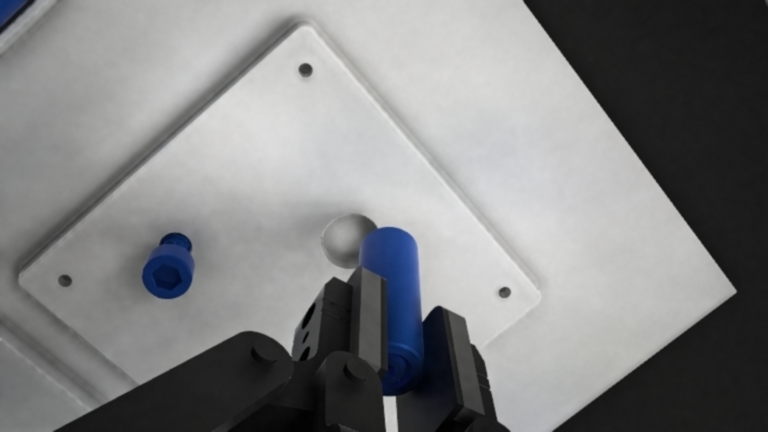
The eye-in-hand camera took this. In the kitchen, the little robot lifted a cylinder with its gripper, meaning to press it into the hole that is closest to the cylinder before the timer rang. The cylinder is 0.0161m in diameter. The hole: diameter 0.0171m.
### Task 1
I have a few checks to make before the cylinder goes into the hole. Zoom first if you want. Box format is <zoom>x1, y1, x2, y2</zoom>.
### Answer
<zoom>300, 170, 550, 420</zoom>
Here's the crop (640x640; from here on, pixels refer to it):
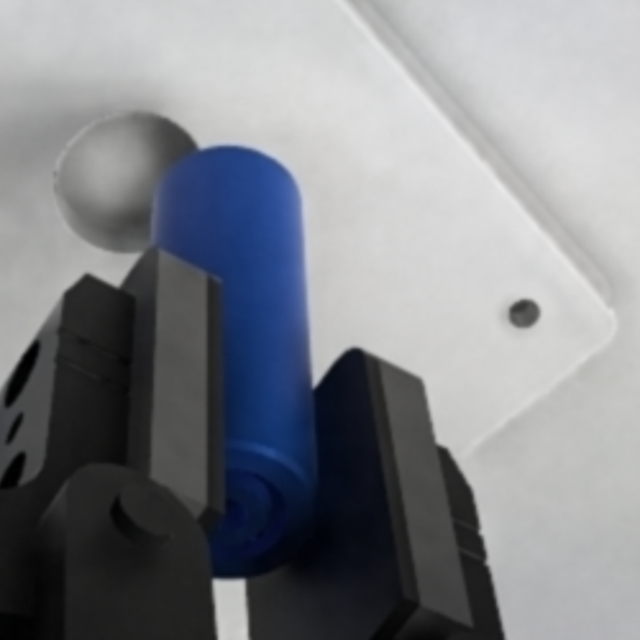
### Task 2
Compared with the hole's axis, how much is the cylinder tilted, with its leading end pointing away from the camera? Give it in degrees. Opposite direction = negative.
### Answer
-8
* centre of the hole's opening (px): [130, 183]
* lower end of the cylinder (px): [227, 206]
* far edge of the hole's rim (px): [149, 250]
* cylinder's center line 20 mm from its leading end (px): [227, 317]
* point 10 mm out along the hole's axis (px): [138, 218]
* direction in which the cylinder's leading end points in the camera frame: [0.01, -0.51, 0.86]
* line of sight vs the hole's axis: 23 degrees
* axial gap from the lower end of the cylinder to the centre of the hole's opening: 13 mm
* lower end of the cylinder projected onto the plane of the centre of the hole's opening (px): [213, 162]
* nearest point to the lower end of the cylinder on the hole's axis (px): [140, 229]
